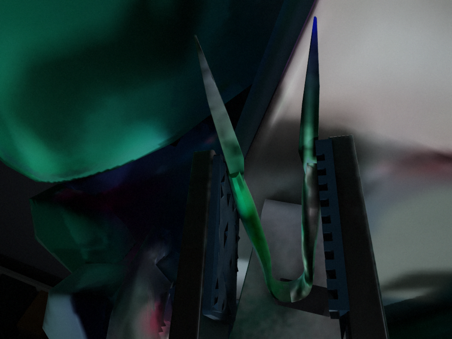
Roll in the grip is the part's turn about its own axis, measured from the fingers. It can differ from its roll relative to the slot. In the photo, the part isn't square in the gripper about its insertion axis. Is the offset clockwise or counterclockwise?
Counterclockwise
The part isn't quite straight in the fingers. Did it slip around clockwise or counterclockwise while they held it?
It slipped around counterclockwise, 9 degrees.
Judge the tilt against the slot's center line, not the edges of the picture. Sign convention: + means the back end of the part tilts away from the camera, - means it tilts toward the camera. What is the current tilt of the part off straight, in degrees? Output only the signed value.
-3
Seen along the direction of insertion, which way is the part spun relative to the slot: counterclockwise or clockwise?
It's spun counterclockwise.
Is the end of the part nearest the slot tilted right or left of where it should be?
right
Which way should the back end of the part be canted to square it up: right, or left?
It should be canted right.
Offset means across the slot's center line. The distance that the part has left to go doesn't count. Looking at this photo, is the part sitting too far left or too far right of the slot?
It's sitting too far left.
